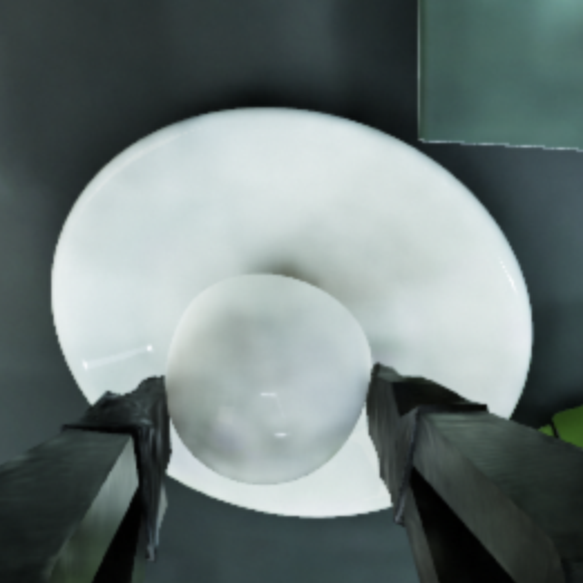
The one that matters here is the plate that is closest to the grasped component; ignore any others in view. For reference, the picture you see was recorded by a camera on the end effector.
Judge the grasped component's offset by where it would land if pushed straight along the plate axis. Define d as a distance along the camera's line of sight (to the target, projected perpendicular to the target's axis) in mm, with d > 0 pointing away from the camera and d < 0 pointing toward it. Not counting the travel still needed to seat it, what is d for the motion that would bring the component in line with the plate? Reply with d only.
3

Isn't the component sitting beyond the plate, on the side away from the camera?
No

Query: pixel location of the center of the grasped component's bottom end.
(272, 357)

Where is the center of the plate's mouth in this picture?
(278, 349)

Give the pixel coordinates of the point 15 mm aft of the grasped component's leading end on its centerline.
(257, 407)

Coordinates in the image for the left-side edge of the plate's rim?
(69, 288)

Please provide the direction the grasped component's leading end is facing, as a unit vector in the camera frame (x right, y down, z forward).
[0.22, -0.56, 0.80]

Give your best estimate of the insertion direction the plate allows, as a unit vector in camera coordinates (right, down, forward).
[0.22, -0.56, 0.80]

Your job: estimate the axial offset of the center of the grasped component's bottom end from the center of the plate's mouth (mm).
8

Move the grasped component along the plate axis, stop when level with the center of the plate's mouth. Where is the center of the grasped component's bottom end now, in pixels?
(279, 335)

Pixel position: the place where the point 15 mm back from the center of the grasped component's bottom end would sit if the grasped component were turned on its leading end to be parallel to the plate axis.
(258, 407)

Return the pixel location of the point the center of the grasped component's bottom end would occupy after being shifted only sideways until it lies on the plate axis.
(271, 371)

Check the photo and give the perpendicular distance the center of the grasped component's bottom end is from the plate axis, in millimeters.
4
